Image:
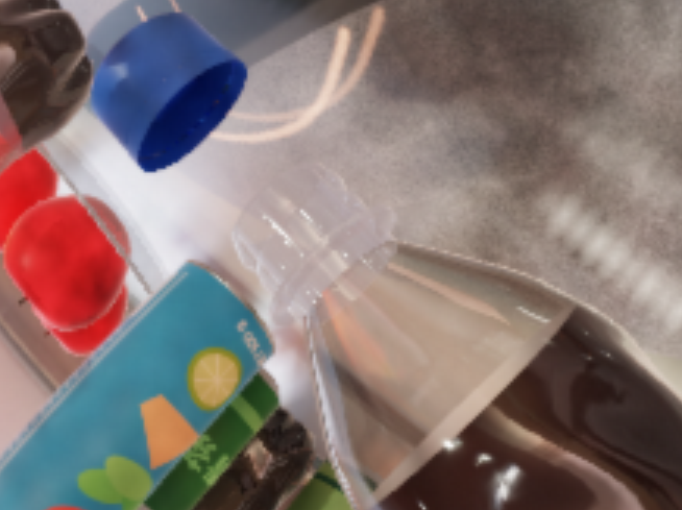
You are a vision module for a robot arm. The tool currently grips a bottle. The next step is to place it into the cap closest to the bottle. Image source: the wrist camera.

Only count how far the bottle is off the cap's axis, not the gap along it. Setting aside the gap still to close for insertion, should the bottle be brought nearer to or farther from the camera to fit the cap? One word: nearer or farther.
nearer

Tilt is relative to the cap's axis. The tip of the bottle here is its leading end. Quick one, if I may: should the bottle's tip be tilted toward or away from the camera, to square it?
Toward

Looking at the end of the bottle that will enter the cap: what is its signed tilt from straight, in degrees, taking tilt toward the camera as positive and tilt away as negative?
-14°

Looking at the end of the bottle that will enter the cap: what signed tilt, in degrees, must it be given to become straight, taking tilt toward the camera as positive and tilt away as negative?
14°
